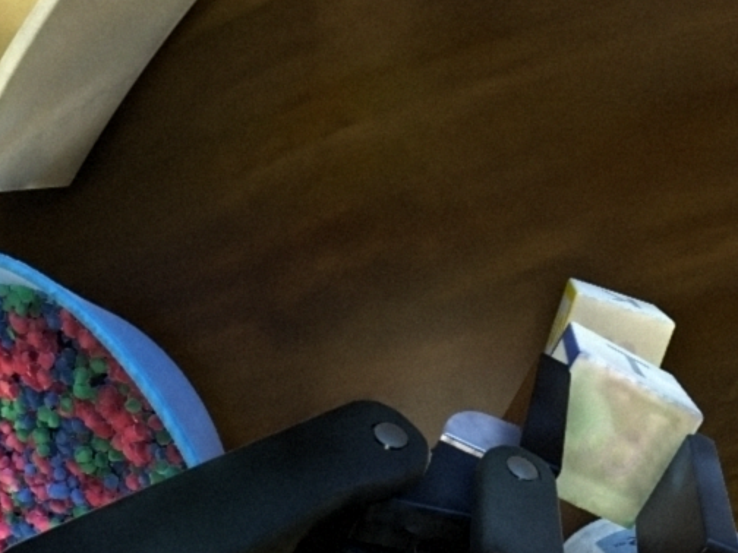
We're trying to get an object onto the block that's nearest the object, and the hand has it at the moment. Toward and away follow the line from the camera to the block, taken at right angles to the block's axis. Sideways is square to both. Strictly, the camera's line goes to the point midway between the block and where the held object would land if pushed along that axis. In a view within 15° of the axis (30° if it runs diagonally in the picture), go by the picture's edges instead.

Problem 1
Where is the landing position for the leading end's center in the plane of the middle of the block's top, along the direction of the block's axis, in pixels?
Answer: (583,375)
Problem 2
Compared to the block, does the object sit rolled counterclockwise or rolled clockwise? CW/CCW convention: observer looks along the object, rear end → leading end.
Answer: Clockwise
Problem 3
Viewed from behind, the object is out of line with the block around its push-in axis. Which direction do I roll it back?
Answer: Counterclockwise
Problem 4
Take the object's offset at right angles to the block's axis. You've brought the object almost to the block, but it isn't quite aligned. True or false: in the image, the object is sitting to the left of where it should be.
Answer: True
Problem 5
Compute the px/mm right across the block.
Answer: 3.6
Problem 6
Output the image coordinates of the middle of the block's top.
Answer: (610,356)
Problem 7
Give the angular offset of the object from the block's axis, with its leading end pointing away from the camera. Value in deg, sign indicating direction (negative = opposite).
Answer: 0
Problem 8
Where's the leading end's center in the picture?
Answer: (592,399)
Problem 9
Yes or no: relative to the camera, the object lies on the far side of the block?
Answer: Yes
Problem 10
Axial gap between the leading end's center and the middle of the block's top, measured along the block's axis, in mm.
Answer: 21.9 mm
